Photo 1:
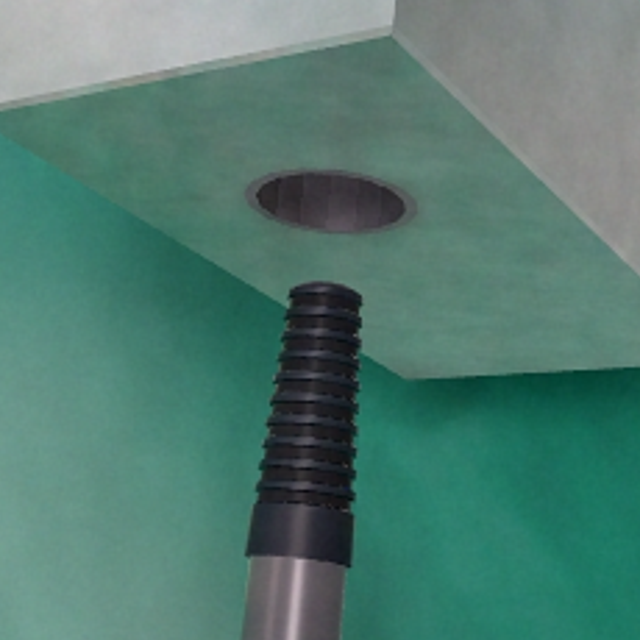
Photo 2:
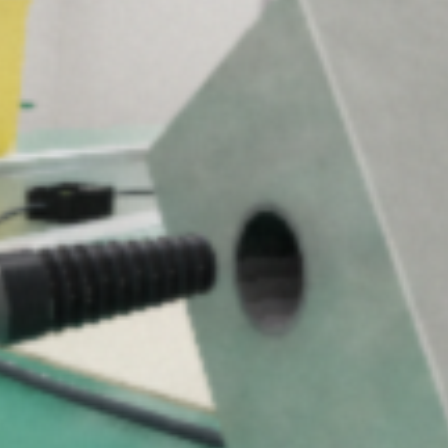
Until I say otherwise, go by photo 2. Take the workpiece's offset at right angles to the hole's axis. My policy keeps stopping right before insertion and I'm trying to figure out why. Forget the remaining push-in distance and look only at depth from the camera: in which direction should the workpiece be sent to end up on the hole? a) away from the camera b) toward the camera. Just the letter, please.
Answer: a
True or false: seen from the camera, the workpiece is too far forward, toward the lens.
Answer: True
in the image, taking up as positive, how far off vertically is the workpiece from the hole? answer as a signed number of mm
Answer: +1.8 mm
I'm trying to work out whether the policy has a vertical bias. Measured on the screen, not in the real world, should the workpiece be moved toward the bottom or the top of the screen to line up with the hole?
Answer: Bottom
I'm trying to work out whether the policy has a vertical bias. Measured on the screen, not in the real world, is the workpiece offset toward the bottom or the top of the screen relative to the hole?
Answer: Top
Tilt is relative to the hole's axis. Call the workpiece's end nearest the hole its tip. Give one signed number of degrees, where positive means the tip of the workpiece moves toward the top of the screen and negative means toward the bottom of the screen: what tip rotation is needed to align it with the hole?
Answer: -4
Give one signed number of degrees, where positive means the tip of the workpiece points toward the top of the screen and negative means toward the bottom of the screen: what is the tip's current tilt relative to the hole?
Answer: 4
